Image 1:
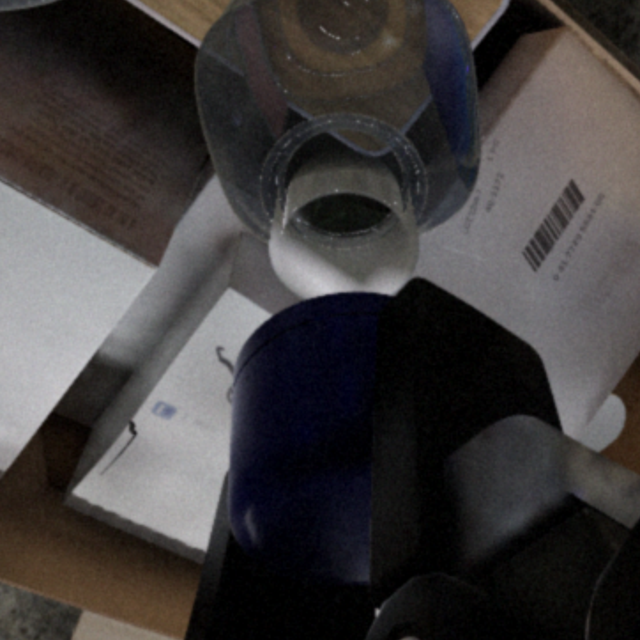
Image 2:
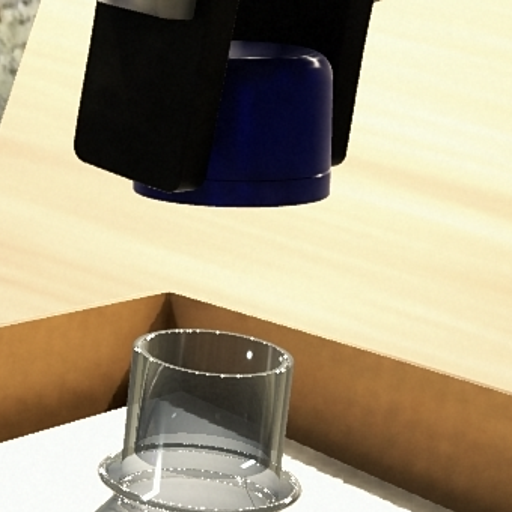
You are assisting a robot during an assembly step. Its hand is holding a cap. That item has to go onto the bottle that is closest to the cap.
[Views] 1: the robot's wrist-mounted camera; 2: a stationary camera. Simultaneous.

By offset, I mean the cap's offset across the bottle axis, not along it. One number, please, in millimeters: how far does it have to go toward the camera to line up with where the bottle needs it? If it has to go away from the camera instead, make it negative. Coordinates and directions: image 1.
+4.0 mm
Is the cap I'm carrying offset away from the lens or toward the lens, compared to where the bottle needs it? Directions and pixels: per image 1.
It's offset away from the lens.
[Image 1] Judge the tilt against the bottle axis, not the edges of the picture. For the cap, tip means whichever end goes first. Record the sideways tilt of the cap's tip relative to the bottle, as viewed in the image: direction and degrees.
Left, 5°
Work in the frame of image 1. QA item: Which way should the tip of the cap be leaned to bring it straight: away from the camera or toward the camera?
The tip should be leaned 5° away from the camera.
